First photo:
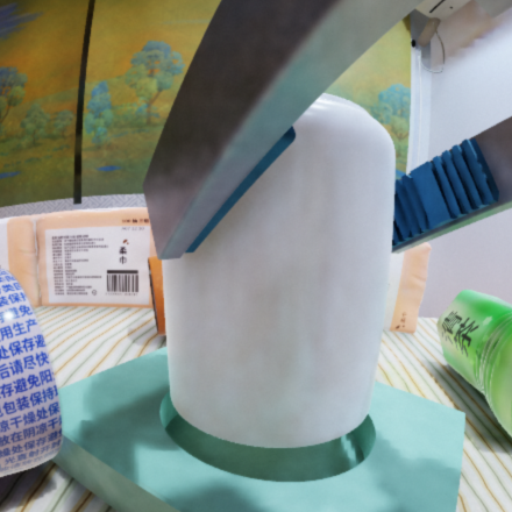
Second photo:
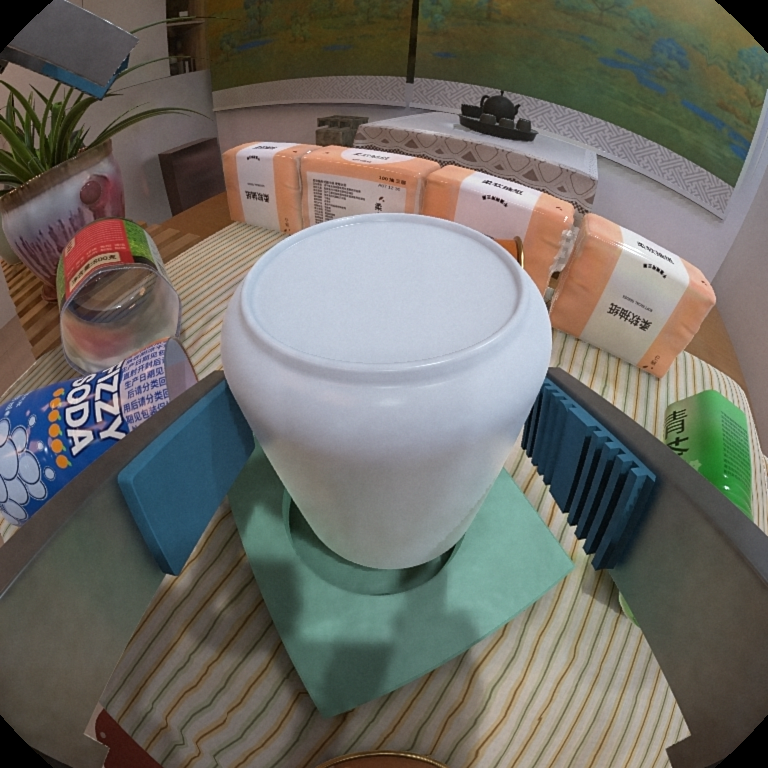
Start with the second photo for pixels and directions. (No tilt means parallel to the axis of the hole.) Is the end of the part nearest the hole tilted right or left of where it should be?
right
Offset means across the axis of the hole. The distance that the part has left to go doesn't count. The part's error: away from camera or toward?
Away from the camera.
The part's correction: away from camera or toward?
Toward the camera.
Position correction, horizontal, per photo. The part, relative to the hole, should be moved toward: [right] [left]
Left
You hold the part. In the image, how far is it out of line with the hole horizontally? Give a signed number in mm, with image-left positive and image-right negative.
-4.4 mm
